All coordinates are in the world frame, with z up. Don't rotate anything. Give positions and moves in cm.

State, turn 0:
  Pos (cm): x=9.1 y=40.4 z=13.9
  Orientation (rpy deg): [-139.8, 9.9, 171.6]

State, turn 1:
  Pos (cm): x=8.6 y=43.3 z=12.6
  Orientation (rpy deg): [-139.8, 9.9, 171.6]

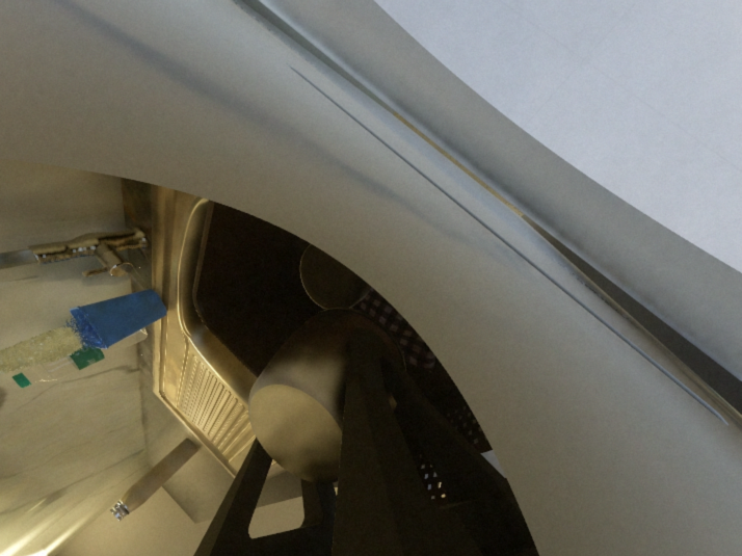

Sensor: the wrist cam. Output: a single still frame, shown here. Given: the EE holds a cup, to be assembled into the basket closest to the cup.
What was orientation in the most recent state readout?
[-139.8, 9.9, 171.6]
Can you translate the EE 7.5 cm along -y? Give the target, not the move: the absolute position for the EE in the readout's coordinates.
x=8.6 y=35.8 z=12.6
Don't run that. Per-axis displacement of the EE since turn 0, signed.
x=-0.5 y=2.9 z=-1.3
